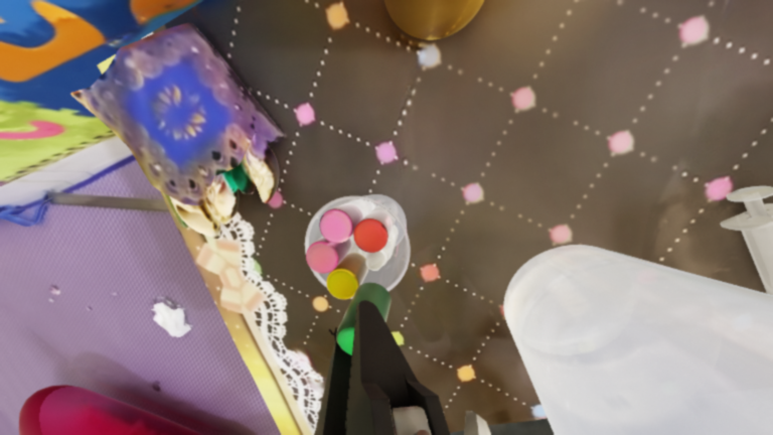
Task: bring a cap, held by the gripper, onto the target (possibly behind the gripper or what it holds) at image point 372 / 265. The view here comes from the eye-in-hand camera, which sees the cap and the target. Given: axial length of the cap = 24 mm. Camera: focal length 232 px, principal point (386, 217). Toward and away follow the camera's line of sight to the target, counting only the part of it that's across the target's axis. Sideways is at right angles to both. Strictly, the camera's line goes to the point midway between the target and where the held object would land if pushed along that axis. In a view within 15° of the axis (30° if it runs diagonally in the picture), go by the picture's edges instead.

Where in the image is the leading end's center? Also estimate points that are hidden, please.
(373, 297)
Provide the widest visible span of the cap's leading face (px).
37 px
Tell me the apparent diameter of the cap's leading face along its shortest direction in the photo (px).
28 px
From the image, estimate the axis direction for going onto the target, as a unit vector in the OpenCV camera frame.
[0.13, -0.18, 0.98]
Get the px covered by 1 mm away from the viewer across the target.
1.8
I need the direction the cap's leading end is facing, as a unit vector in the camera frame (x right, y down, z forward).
[0.19, -0.37, 0.91]
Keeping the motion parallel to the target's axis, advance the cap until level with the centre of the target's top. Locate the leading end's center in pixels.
(378, 282)
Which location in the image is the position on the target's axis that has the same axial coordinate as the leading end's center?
(366, 278)
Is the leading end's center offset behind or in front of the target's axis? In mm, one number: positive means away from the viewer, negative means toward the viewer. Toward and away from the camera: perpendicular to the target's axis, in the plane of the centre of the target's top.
7.2
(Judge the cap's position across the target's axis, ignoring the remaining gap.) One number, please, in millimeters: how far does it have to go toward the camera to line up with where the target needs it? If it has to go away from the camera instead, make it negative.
+7.2 mm
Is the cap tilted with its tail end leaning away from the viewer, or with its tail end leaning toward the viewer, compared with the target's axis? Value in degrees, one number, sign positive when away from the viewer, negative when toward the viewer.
12
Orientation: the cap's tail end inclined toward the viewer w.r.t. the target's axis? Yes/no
no
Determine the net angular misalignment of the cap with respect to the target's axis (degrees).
12°
